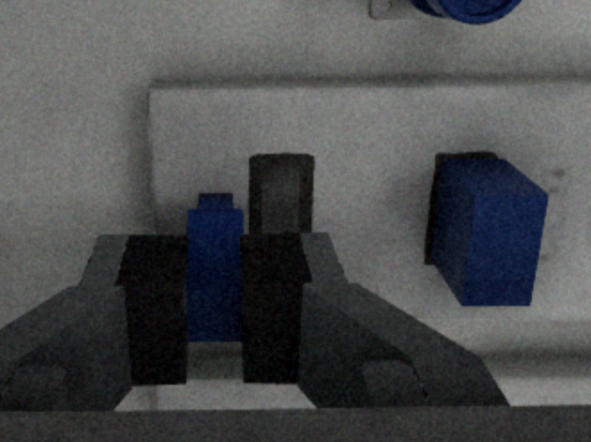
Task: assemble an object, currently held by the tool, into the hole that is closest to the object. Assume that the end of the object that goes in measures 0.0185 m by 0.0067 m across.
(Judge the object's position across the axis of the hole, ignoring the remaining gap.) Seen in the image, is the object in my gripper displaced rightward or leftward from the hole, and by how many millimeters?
Leftward, 13.1 mm
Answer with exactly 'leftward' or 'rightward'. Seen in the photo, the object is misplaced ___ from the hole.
leftward
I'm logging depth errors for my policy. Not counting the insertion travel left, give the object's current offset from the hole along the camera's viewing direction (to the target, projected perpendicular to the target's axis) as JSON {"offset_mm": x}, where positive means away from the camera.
{"offset_mm": 4.0}
